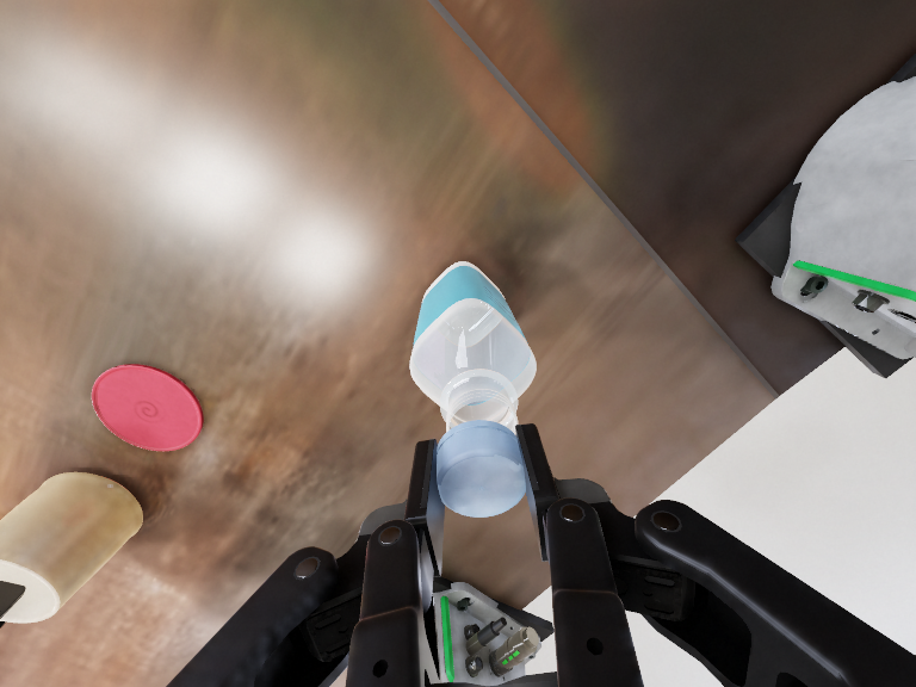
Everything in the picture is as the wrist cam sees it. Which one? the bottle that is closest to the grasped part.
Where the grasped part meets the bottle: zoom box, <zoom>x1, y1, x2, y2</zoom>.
<zoom>420, 370, 550, 500</zoom>
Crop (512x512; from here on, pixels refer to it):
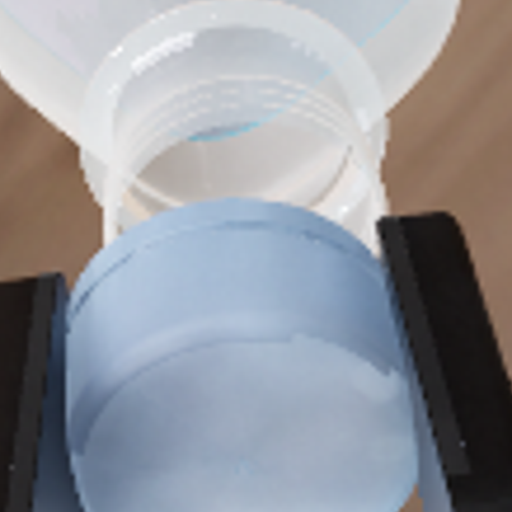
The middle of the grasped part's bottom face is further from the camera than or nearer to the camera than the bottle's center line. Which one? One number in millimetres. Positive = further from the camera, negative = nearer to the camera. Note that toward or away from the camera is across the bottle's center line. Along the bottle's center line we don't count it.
6.0
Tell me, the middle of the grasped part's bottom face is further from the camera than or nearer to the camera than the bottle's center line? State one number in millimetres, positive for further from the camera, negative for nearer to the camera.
6.0
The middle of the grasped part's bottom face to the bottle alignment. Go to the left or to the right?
right
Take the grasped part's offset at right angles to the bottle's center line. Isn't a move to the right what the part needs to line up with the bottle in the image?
Yes
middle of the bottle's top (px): (247, 232)
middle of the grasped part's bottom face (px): (231, 329)
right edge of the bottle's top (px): (388, 213)
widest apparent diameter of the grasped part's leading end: 335 px
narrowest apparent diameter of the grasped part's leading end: 255 px
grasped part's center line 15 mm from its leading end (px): (245, 457)
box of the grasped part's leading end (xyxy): [63, 194, 398, 451]
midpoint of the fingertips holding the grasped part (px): (232, 332)
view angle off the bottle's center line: 37 deg
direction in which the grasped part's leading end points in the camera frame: [-0.03, -0.44, 0.90]
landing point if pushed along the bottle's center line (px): (225, 286)
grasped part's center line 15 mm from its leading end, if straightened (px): (246, 452)
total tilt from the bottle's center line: 2 deg
